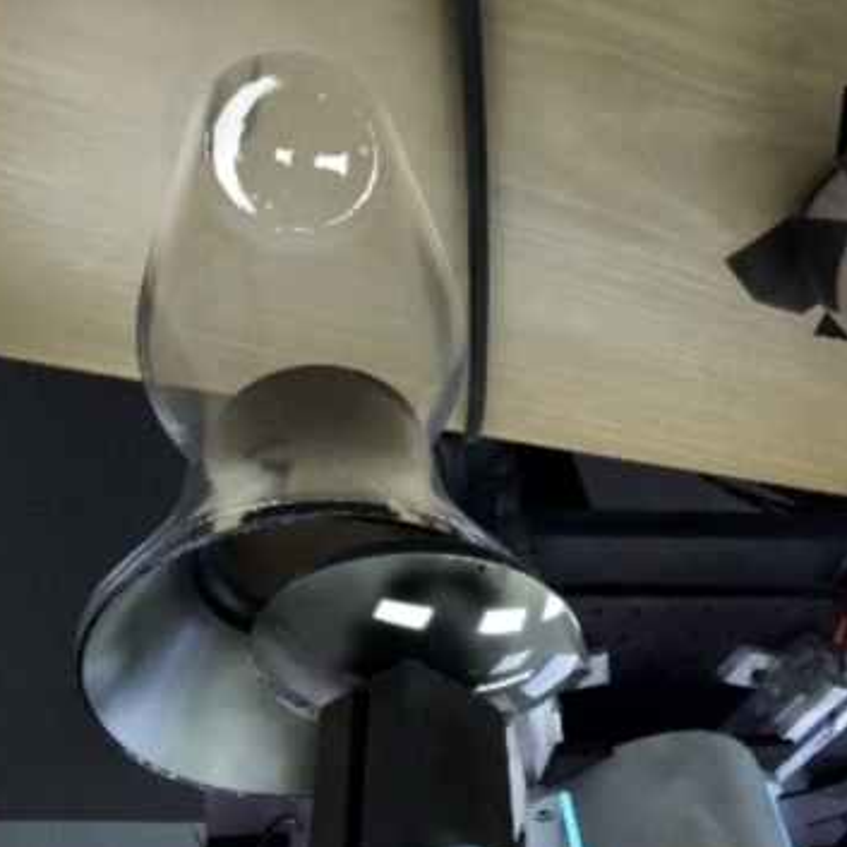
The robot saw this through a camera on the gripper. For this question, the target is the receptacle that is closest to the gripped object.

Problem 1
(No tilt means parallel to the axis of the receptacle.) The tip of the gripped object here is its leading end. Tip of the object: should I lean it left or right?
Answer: Left.

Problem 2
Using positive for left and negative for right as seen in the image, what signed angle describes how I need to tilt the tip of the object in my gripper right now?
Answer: 6.7°

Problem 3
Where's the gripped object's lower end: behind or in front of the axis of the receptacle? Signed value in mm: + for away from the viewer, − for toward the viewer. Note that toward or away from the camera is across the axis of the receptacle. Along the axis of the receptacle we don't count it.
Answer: -21

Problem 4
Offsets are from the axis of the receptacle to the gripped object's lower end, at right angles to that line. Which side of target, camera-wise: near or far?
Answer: Near.

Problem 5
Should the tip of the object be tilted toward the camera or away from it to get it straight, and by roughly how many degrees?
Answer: Away from the camera, 4.4°

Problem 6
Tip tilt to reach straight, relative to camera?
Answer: 4.4° away from the camera.

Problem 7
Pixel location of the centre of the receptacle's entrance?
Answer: [322, 679]

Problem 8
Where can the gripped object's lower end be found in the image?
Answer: [417, 618]

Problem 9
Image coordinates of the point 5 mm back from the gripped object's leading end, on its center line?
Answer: [417, 645]

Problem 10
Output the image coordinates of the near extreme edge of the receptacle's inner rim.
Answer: [300, 521]

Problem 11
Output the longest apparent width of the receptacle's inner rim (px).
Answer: 454

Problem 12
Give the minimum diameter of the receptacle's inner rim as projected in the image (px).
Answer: 272

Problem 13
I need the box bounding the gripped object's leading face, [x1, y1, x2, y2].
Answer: [277, 529, 554, 689]

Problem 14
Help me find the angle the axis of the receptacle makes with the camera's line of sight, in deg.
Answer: 54.5

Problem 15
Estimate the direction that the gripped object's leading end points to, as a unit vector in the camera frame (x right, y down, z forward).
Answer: [-0.04, -0.68, 0.73]

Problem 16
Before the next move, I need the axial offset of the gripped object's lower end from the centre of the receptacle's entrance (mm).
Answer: 5

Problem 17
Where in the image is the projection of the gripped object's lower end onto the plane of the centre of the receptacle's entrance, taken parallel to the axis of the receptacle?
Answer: [413, 592]

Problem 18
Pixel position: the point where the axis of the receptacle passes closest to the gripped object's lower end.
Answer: [322, 705]

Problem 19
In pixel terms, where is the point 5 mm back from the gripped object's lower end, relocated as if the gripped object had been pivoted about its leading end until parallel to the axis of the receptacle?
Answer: [420, 643]
